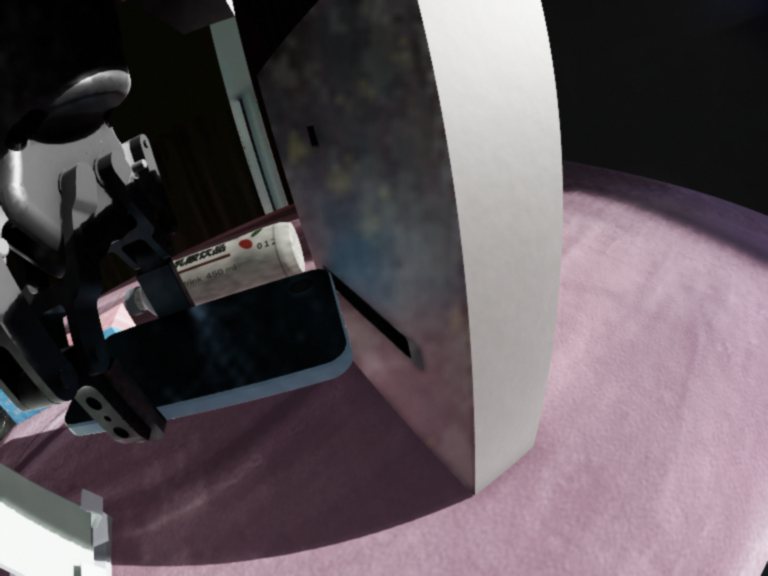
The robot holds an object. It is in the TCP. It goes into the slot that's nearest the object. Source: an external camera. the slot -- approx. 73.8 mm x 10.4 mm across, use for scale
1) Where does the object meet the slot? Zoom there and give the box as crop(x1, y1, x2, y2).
crop(60, 90, 520, 550)
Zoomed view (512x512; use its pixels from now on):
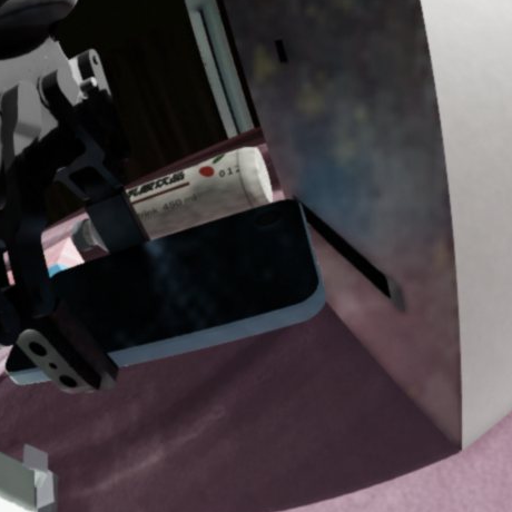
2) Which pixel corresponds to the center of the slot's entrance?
(335, 241)
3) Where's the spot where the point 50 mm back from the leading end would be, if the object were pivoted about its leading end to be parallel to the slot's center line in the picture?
(195, 301)
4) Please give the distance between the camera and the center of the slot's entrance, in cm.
14.5 cm
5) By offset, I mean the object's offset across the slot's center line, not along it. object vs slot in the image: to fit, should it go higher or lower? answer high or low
low
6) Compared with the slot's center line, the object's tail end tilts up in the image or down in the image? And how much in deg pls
Up, 10°
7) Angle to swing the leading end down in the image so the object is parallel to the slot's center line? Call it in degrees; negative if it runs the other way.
-10
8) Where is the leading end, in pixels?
(312, 243)
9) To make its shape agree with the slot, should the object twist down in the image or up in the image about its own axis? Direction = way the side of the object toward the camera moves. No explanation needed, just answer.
Up
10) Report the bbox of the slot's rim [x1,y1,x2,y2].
[297, 200, 391, 300]
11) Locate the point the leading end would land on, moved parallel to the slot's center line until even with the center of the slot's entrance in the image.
(330, 233)
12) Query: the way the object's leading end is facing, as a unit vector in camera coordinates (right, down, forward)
[0.95, -0.28, 0.13]
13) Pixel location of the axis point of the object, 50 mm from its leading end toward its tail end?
(193, 278)
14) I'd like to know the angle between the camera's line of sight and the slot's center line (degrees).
75°
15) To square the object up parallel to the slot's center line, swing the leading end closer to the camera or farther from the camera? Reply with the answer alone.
Farther
